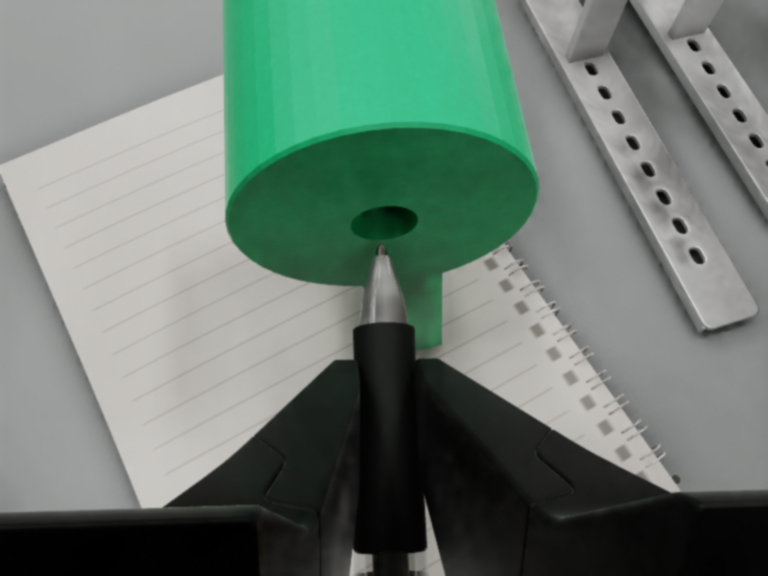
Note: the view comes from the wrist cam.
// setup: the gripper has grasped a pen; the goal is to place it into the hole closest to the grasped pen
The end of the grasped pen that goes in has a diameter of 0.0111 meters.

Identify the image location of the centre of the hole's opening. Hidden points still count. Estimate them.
[384, 223]

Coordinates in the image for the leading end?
[381, 243]

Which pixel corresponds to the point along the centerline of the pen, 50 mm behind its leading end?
[389, 528]

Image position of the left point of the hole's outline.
[350, 228]

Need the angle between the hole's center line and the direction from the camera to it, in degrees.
61°

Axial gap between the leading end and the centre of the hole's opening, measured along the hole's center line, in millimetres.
1 mm

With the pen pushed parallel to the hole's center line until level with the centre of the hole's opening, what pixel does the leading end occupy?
[380, 238]

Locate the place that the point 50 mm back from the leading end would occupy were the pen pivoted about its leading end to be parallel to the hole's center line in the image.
[415, 526]

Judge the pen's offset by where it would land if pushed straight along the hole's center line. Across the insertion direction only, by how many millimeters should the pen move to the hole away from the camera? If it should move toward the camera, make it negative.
-5 mm

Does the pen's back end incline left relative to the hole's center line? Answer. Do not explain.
yes

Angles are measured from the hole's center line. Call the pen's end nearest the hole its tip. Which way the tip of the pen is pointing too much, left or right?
It points too much to the right.

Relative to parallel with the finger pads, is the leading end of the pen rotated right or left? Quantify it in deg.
0°

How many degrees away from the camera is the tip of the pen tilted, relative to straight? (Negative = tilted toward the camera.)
-5°
